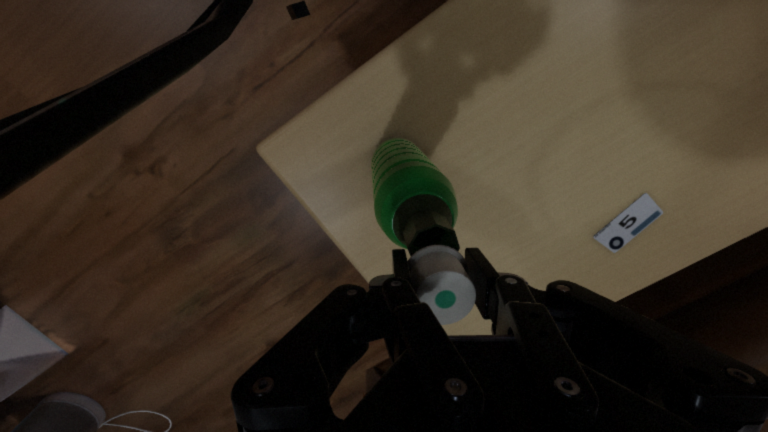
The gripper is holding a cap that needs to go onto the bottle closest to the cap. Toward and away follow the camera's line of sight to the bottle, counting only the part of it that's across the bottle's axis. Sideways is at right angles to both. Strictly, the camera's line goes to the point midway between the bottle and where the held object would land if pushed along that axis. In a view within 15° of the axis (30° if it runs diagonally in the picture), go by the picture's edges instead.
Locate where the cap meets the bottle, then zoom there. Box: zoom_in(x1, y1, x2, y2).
zoom_in(360, 190, 490, 320)
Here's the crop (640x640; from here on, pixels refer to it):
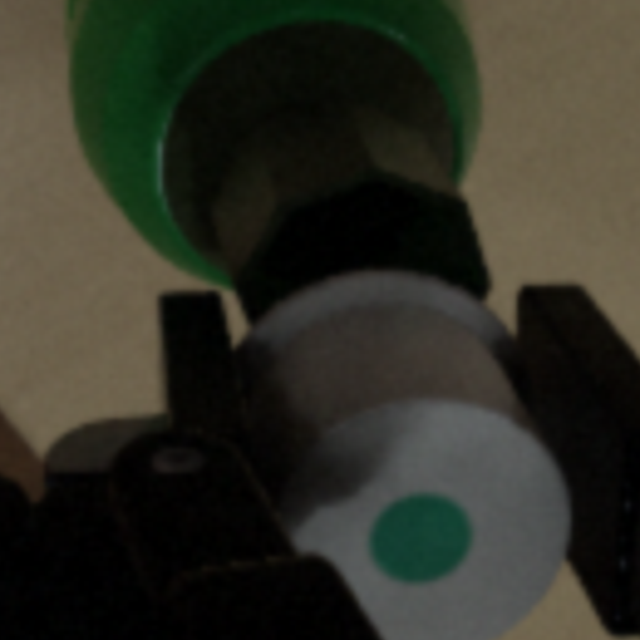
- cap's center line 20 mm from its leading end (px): (413, 518)
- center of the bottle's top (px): (363, 286)
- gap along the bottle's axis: 5.6 mm
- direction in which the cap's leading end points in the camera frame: [-0.05, -0.32, 0.95]
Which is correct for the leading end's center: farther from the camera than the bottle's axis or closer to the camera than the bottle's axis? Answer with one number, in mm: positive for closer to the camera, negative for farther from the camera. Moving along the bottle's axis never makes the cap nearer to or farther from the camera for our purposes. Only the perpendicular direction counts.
-12.3
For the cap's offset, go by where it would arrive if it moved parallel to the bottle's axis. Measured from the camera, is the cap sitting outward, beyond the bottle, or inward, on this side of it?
Outward
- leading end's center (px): (370, 415)
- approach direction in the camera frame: [-0.06, -0.39, 0.92]
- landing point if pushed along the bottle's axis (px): (359, 387)
